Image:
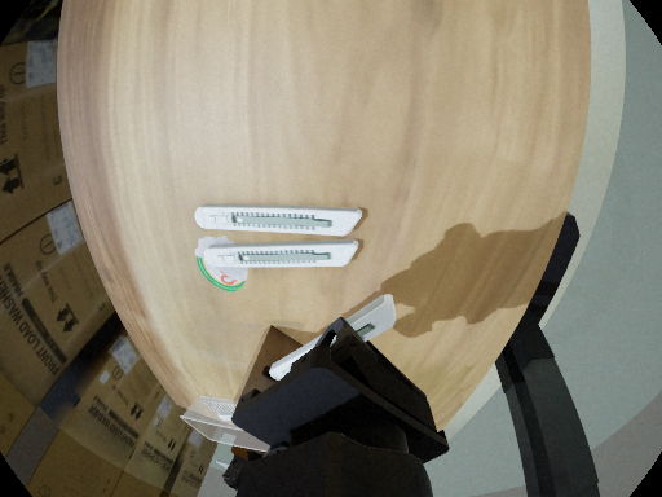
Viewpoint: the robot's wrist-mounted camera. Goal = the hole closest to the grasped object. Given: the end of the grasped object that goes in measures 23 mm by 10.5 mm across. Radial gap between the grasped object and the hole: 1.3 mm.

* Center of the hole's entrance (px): (274, 375)
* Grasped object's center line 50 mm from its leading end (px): (304, 359)
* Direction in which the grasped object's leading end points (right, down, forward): [-0.66, 0.58, 0.47]
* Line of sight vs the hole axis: 36°
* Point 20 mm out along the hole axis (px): (283, 369)
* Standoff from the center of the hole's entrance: 6.1 mm

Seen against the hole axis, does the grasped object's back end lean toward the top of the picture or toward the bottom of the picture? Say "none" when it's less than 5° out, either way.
none

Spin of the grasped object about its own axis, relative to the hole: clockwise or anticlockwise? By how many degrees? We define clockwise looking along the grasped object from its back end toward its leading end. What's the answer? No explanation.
Anticlockwise, 1°

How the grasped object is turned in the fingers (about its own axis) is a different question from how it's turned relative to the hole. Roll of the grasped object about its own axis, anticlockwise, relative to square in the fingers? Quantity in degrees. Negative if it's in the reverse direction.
6
